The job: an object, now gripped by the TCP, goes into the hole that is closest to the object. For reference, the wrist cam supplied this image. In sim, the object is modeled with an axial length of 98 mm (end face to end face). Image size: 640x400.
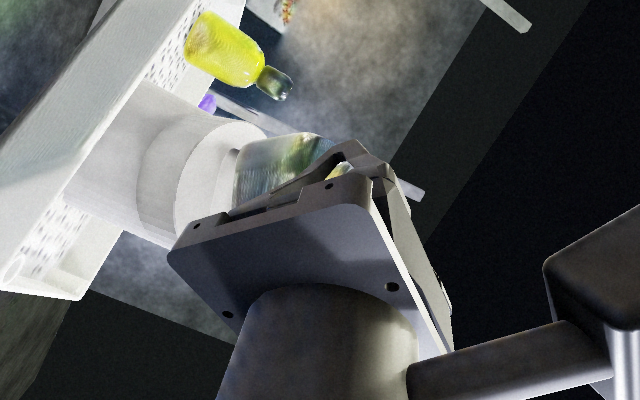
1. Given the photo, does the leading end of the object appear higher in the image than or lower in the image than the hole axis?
higher
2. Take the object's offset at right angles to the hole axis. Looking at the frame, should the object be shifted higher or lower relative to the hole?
Lower
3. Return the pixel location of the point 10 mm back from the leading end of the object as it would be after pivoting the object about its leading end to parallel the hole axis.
[266, 192]
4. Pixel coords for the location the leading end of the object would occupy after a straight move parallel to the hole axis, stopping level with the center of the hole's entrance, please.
[237, 184]
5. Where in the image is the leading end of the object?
[255, 189]
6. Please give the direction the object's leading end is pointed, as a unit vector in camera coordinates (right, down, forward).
[-0.68, -0.02, 0.73]
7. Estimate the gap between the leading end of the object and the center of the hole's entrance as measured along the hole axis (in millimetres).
16.1
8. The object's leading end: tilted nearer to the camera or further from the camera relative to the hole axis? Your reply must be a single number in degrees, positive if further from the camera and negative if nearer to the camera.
21
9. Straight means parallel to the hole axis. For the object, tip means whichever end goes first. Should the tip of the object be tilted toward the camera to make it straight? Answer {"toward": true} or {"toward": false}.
{"toward": true}
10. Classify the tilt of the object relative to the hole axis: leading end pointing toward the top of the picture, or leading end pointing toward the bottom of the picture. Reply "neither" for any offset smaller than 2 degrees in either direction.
down
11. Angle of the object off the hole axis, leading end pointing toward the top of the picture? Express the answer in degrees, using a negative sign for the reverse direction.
-8
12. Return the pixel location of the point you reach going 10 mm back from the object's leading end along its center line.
[263, 189]
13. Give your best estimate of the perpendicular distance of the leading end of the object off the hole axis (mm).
7.3
